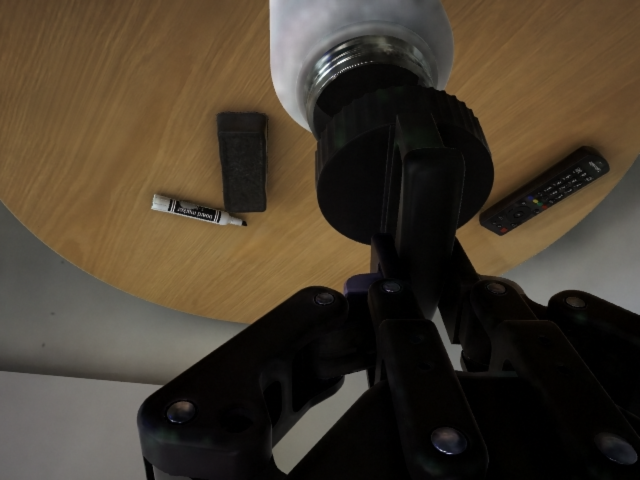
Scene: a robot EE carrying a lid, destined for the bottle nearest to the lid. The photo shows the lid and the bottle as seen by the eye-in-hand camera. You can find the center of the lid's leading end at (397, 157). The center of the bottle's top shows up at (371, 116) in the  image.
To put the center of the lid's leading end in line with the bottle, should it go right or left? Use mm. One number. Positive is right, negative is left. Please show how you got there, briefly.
Leading end at (397, 157), bottle at (371, 116)
Gap along the axis ≈ 29.0 mm
Pushed straight on, it lands at (386, 112)
Its miss has a component of 15.5 px right
Scale that way ≈ 2.25 px/mm
Offset = 15.5 / 2.25 = 6.9 mm
=> -6.9
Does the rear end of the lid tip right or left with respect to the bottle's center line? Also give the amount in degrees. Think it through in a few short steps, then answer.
Leading end at (397, 157)
50 mm back along its center line: (414, 251)
If it were straight, that would be at (420, 256)
The difference has a component of 5.2 px left
At about 2.91 px/mm, that's 5.2 / 2.91 = 1.8 mm
Its rear end leans asin(1.8 / 50) = 2° that way, so its leading end points right
=> Left, 2°
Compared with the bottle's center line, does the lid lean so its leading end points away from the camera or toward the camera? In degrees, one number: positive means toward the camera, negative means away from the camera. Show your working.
Leading end at (397, 157)
50 mm back along its center line: (414, 251)
If it were straight, that would be at (420, 256)
The difference has a component of 5.9 px toward the camera
At about 1.56 px/mm, that's 5.9 / 1.56 = 3.8 mm
Its rear end leans asin(3.8 / 50) = 4° that way, so its leading end points away from the camera
=> -4
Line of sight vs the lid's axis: 41°
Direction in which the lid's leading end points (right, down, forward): [-0.01, -0.77, 0.64]
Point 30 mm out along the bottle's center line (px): (381, 163)
